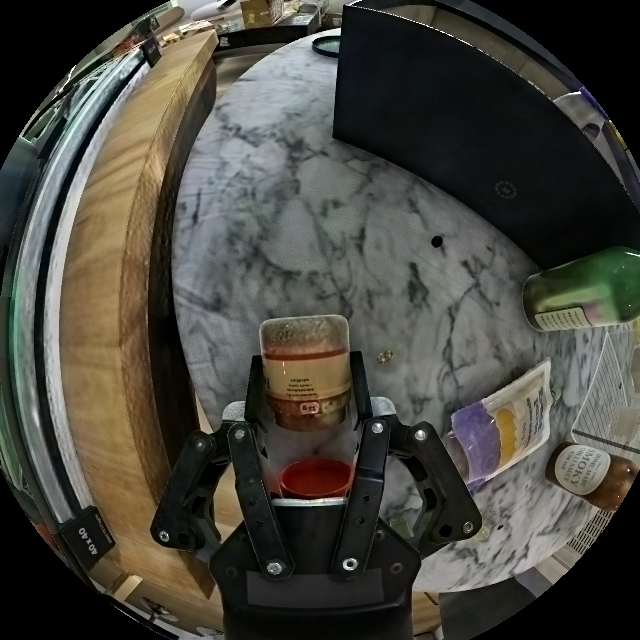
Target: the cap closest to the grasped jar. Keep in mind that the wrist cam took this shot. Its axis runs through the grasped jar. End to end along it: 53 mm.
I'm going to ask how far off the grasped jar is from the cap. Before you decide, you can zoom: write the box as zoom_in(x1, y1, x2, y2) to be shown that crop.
zoom_in(160, 270, 430, 540)
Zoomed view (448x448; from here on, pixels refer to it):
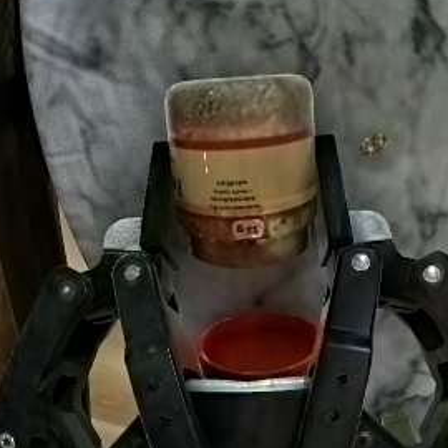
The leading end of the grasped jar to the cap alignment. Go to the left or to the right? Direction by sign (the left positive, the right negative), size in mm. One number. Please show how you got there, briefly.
Leading end at [249, 241], cap at [260, 339]
Gap along the axis ≈ 36.3 mm
Pushed straight in, it lands at [257, 335]
Its miss has a component of 2.0 px to the left
Scale that way ≈ 2.91 px/mm
Offset = 2.0 / 2.91 = 0.7 mm
Answer: -0.7
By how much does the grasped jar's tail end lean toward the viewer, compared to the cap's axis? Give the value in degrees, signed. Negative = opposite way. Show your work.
If it were straight, the grasped jar would be seen about 73° from end-on
It's seen about 66° from end-on
Its tail end leans 73 - 66 = 7° toward the viewer, so its leading end points away from the viewer
Answer: 7
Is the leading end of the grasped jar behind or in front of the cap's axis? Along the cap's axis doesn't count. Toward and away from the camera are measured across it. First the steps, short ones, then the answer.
Leading end at [249, 241], cap at [260, 339]
Gap along the axis ≈ 36.3 mm
Pushed straight in, it lands at [257, 335]
Its miss has a component of 4.8 px away from the viewer
Scale that way ≈ 1.41 px/mm
Offset = 4.8 / 1.41 = 3.4 mm
Answer: behind
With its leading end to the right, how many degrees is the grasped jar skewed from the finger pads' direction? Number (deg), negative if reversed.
0
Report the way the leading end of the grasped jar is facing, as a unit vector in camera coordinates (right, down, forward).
[0.06, 1.00, 0.03]
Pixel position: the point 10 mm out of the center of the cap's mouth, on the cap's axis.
[258, 315]
